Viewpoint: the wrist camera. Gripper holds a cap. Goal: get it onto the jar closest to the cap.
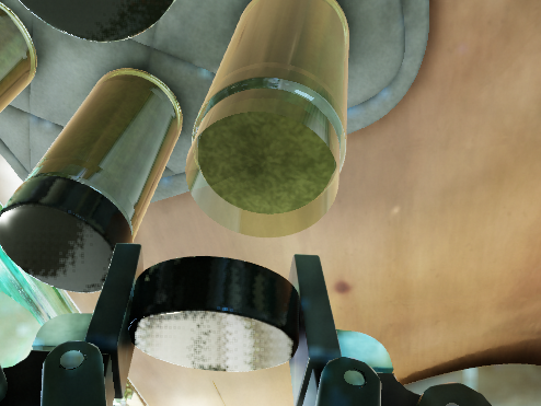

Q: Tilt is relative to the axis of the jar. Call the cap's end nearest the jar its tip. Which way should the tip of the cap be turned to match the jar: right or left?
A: Right
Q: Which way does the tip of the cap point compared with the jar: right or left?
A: Left
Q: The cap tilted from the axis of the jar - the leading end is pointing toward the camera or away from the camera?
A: Toward
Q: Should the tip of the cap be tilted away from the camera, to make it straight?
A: Yes
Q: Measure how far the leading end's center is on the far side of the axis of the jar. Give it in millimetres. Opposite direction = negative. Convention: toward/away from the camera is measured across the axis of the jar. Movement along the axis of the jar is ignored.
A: +24.6
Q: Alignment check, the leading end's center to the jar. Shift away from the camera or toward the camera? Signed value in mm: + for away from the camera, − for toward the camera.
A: -24.6
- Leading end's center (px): [216, 297]
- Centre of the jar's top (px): [264, 162]
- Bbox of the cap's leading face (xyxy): [135, 255, 299, 329]
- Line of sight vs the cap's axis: 64.2°
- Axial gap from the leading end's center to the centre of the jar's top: 30.1 mm
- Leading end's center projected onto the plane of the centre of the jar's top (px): [234, 223]
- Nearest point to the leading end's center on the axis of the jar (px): [247, 237]
